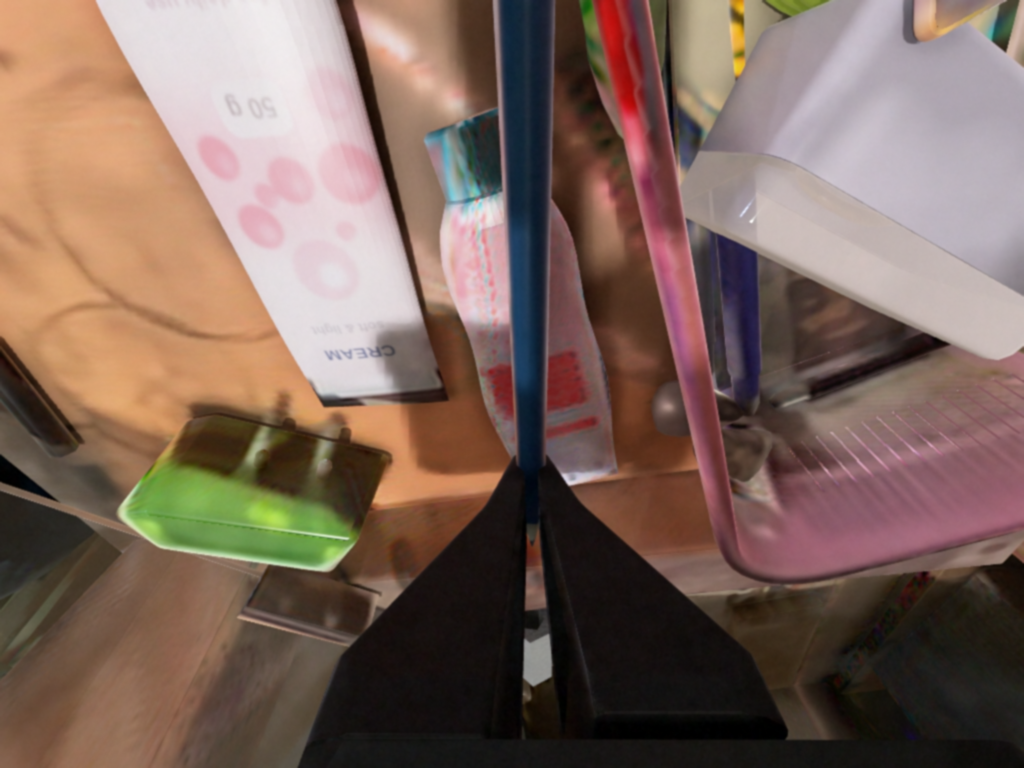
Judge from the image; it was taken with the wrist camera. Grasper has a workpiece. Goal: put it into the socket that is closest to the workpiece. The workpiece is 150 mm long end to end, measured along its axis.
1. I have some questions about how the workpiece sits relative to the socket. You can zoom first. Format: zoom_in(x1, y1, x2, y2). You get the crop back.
zoom_in(440, 470, 630, 660)
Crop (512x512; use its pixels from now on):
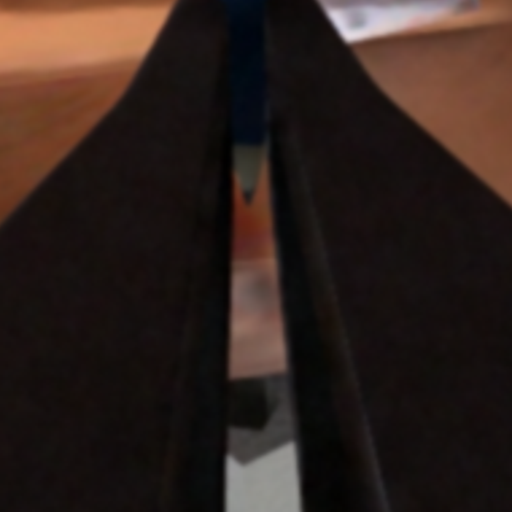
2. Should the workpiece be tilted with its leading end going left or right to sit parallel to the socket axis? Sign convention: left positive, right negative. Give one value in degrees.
-1
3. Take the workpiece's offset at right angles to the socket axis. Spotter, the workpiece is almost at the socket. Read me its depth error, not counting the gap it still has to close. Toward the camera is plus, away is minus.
+1.6 mm
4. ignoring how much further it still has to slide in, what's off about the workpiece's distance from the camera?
it's too close
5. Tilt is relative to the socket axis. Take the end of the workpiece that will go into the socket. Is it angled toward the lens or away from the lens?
Away from the lens
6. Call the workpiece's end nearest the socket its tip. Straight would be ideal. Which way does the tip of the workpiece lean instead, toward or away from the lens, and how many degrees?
Away from the lens, 5°
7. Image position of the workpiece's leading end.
(248, 203)
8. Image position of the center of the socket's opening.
(248, 399)
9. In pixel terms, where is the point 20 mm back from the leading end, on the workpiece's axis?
(247, 112)
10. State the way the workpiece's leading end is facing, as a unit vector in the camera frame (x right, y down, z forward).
[0.04, 0.79, 0.61]
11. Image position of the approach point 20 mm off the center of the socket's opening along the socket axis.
(243, 333)
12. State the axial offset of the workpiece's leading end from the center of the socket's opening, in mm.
54.3
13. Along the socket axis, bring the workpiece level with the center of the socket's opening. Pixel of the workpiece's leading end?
(259, 410)
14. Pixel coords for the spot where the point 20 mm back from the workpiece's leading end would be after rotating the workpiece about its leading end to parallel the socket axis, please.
(243, 101)
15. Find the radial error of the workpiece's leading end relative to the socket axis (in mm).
2.3
